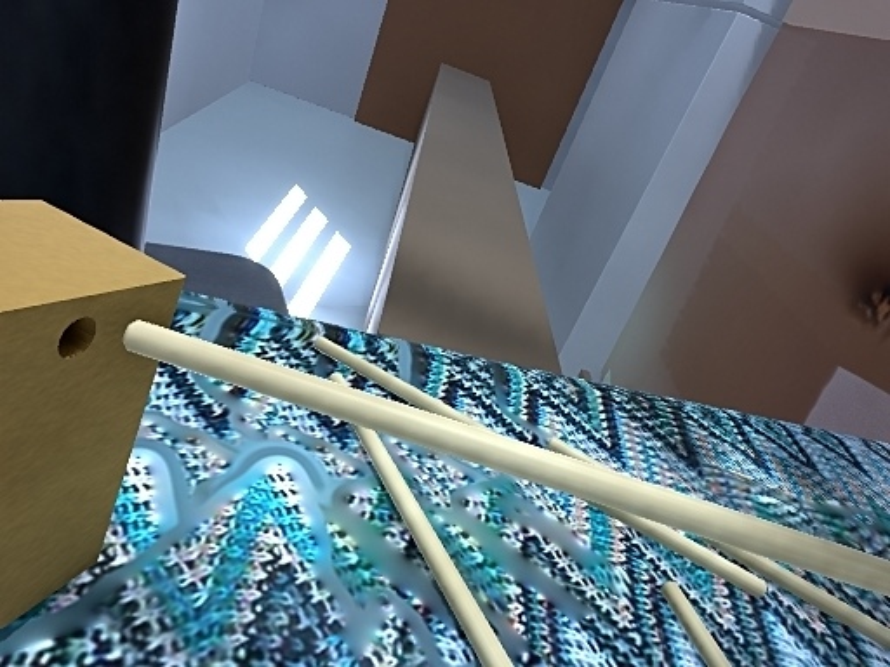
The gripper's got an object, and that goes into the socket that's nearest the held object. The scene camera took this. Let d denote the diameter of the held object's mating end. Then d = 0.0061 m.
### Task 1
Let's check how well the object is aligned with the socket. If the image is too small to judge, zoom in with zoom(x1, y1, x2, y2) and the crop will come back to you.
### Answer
zoom(0, 190, 360, 550)
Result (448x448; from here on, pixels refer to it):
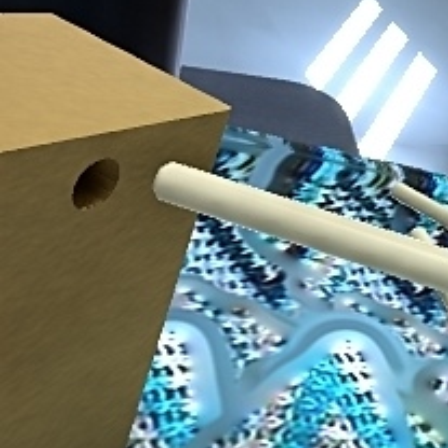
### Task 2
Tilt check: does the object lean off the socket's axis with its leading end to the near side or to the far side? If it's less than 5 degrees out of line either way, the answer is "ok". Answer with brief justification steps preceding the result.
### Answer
If it were straight, the object would be seen about 59° from end-on
It's seen about 70° from end-on
Its rear end leans 70 - 59 = 11° to the far side, so its leading end points to the near side
Answer: Near side
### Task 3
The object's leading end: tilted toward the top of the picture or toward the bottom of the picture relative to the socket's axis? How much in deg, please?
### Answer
11 degrees down
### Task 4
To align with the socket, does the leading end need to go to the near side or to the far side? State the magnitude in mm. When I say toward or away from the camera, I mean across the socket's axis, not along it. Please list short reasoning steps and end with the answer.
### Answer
Leading end at [160, 178], socket at [96, 184]
Gap along the axis ≈ 6.5 mm
Pushed straight in, it lands at [124, 159]
Its miss has a component of 8.3 px to the far side
Scale that way ≈ 4.18 px/mm
Offset = 8.3 / 4.18 = 2.0 mm
Answer: 2.0 mm to the near side
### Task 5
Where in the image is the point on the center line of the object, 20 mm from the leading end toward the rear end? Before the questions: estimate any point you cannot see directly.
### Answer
[292, 221]
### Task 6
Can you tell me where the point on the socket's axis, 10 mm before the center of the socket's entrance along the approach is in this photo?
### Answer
[152, 215]
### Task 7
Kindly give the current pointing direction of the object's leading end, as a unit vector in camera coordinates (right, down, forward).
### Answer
[-0.94, -0.32, -0.08]
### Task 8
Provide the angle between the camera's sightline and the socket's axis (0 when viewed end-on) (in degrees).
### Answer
56
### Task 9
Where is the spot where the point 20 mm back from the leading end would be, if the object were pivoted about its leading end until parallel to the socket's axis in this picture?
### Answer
[273, 240]
